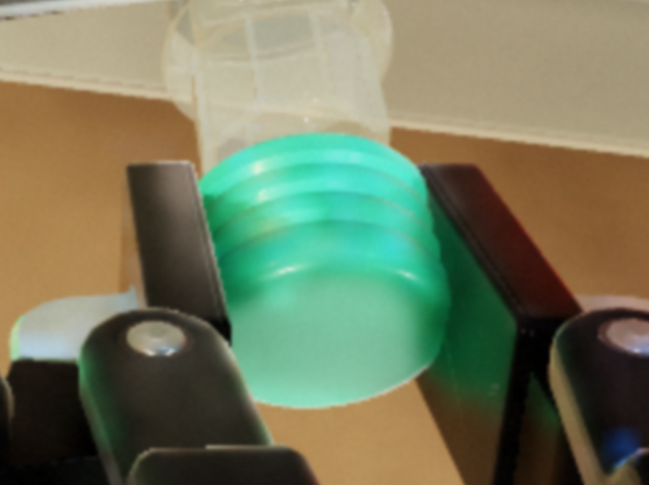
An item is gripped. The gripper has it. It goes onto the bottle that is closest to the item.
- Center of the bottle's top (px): (295, 162)
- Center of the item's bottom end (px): (302, 210)
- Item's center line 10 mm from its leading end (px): (315, 287)
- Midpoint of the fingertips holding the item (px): (296, 243)
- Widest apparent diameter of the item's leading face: 252 px
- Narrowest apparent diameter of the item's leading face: 156 px
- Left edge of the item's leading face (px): (179, 230)
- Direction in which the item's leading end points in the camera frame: [-0.01, -0.76, 0.65]
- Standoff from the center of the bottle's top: 4 mm
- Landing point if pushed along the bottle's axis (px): (297, 183)
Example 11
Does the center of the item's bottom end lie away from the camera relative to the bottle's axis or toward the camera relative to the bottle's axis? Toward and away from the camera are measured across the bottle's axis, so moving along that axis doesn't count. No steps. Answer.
Away
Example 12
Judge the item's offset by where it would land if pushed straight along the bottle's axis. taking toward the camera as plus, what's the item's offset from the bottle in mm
-3 mm
